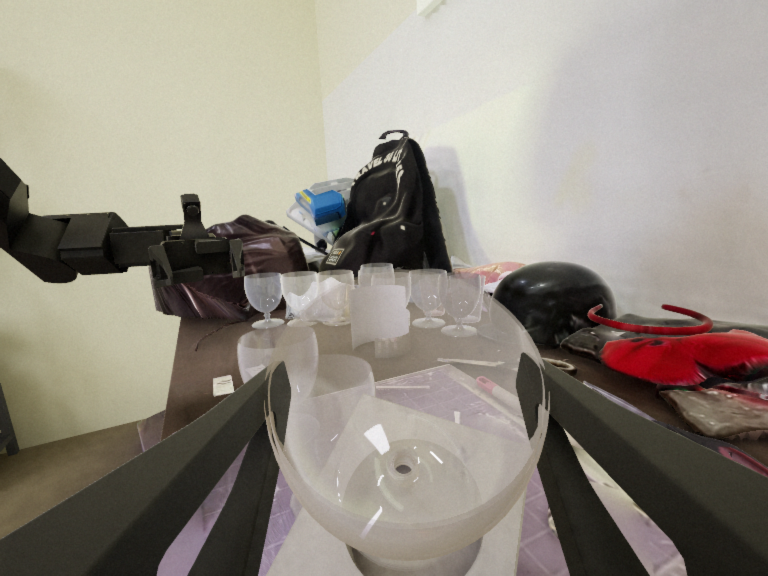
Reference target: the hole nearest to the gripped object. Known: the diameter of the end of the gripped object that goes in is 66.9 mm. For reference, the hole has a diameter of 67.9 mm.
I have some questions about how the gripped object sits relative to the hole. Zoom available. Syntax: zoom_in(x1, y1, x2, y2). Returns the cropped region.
zoom_in(210, 146, 640, 576)
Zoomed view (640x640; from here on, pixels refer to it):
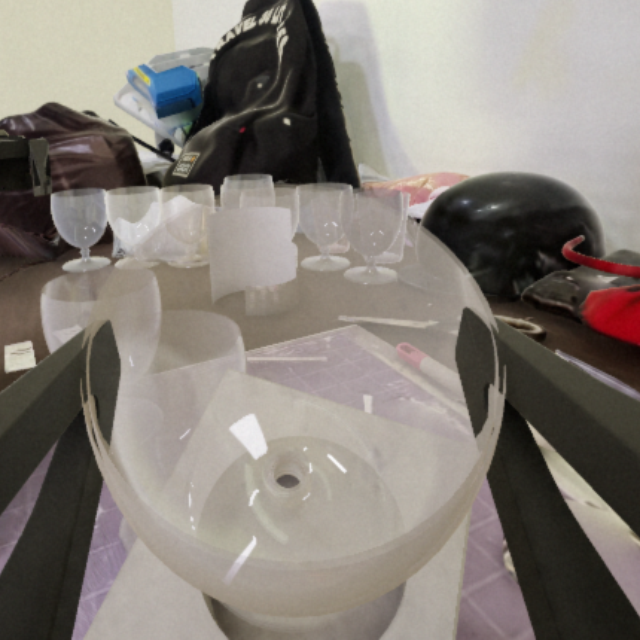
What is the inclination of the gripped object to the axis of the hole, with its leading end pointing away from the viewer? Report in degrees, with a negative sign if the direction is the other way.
8
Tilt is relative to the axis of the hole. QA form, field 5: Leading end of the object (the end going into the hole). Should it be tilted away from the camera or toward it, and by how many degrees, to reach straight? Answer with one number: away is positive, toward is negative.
-8°
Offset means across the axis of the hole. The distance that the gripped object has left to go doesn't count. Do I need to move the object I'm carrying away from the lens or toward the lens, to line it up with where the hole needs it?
I need to move it toward the lens.
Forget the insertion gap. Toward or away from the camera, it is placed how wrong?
Too far away from the camera
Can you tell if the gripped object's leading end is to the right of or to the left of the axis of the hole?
left
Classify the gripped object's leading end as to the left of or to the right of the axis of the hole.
left
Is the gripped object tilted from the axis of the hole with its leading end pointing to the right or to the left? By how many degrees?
3° left
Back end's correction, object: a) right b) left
b
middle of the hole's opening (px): [299, 536]
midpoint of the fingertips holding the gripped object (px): [285, 336]
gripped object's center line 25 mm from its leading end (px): [288, 475]
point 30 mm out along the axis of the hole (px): [293, 496]
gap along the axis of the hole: 11.3 mm
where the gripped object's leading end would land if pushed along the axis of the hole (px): [290, 514]
